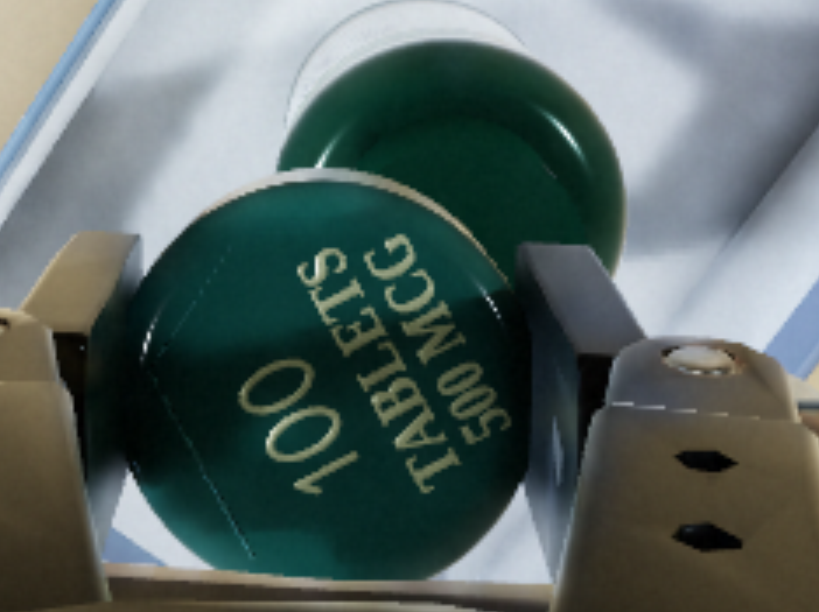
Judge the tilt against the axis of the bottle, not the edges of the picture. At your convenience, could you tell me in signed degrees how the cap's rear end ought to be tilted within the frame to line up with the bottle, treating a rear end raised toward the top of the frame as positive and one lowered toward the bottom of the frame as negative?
-6.1°
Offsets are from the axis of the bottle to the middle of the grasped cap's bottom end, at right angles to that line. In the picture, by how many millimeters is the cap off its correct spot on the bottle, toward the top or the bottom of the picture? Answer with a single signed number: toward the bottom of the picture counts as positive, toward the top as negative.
+2 mm
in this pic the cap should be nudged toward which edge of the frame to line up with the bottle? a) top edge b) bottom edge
a
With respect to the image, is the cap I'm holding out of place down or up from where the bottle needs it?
down
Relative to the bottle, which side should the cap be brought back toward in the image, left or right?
Right
